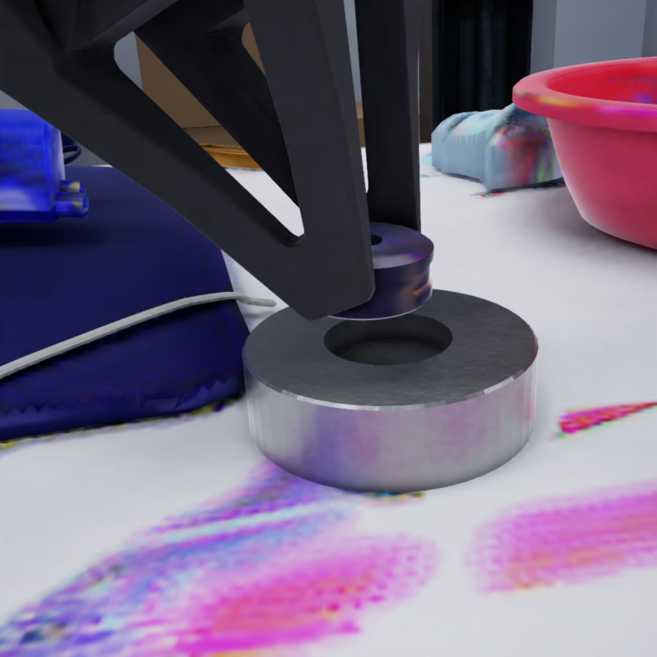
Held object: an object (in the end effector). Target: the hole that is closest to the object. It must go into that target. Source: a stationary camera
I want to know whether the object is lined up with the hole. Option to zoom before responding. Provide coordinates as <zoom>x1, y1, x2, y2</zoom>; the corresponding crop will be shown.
<zoom>250, 210, 540, 500</zoom>
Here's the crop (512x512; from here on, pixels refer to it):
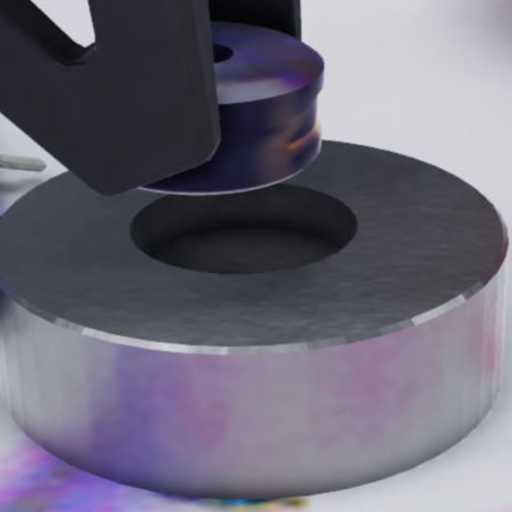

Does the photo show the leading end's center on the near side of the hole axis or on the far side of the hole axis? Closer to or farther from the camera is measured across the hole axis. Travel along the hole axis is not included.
near side

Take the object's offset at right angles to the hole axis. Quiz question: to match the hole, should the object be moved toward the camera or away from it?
Away from it

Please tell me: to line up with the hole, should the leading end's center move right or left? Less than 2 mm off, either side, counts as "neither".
right

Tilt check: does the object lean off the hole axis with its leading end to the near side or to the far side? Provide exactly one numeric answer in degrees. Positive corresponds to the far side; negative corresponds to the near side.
1

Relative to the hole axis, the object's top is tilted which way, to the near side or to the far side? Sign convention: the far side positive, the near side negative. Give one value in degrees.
-1

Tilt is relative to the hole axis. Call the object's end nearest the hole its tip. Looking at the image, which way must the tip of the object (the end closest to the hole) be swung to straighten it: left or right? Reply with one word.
right

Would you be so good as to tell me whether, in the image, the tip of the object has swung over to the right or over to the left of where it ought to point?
It has swung 2° over to the left.

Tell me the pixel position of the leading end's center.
[197, 149]

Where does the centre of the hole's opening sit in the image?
[242, 224]

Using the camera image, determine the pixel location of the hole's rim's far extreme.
[239, 181]

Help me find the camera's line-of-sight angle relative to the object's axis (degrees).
68

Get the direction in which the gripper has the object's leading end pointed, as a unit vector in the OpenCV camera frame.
[0.01, 0.91, 0.41]

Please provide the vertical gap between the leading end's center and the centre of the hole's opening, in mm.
15

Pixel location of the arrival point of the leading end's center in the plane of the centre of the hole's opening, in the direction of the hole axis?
[202, 267]
